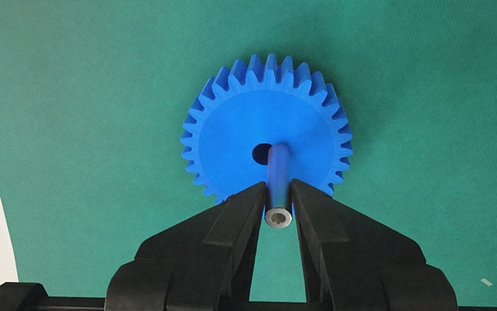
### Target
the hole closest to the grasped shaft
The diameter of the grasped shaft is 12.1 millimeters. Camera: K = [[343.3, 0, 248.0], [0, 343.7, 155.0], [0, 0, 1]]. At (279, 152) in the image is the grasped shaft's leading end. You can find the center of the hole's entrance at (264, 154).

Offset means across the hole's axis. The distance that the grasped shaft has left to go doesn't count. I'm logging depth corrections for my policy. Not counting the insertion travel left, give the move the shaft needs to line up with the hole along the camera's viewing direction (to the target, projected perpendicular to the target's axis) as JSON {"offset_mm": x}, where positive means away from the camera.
{"offset_mm": 2.6}

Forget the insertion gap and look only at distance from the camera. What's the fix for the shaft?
Move it away from the camera.
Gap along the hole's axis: 1.7 mm

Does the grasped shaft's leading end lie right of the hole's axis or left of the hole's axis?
Right

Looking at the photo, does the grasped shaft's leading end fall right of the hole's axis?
Yes
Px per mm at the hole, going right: 1.8
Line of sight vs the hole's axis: 30.8°
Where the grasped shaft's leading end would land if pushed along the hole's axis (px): (279, 151)
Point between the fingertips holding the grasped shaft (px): (278, 190)

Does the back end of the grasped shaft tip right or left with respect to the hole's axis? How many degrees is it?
0.3° right
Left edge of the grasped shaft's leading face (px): (268, 152)
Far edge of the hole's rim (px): (264, 164)
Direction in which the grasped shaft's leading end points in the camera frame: [0.08, -0.53, 0.84]
